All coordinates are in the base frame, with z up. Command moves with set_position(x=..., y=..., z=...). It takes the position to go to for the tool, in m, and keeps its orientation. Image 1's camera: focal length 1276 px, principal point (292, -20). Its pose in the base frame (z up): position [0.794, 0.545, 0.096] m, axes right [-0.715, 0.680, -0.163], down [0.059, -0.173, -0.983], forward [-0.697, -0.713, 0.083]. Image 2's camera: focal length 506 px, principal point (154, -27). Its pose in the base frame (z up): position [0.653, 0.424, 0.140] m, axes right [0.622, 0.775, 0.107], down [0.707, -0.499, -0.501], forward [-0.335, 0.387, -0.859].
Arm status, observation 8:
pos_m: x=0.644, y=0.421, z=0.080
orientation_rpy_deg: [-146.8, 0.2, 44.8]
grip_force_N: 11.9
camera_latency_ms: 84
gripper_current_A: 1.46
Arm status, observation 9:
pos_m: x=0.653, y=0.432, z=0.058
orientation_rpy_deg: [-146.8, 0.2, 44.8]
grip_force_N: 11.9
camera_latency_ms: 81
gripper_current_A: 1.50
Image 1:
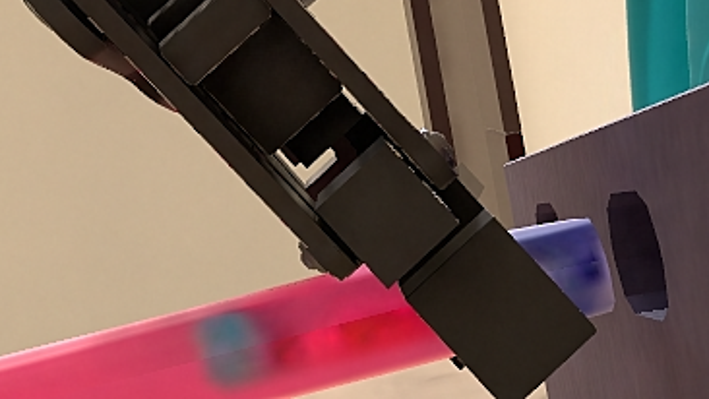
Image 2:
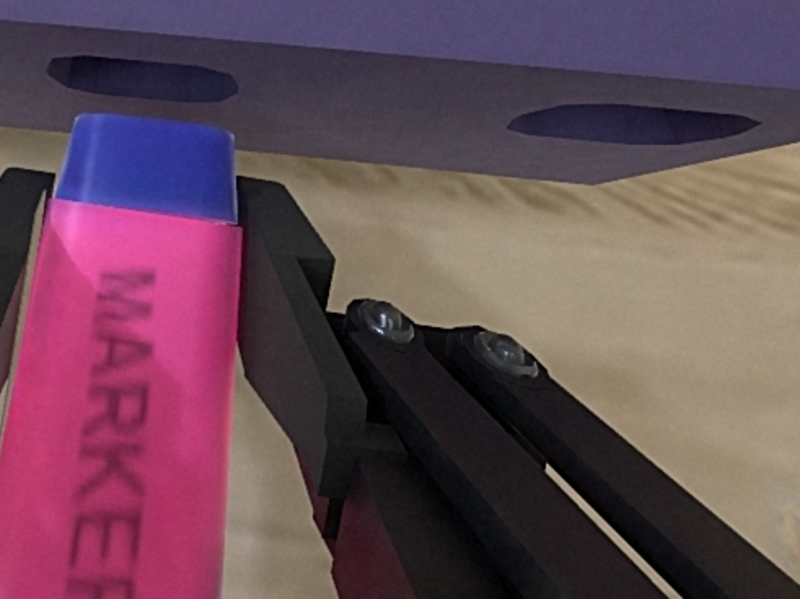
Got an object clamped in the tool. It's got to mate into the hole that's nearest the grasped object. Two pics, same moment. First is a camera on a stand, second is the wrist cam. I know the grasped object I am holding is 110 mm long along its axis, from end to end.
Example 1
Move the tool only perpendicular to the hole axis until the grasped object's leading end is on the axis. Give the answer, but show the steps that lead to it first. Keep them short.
Now at x=0.653, y=0.432, z=0.058
Move by x=-0.002, y=-0.002, z=0.000
x: 0.653 - 0.002 = 0.651
y: 0.432 - 0.002 = 0.430
z: 0.058 + 0.000 = 0.058
Answer: set_position(x=0.651, y=0.430, z=0.058)
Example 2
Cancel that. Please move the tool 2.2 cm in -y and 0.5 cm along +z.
set_position(x=0.653, y=0.410, z=0.063)
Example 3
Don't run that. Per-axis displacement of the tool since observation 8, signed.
x=0.009, y=0.011, z=-0.022
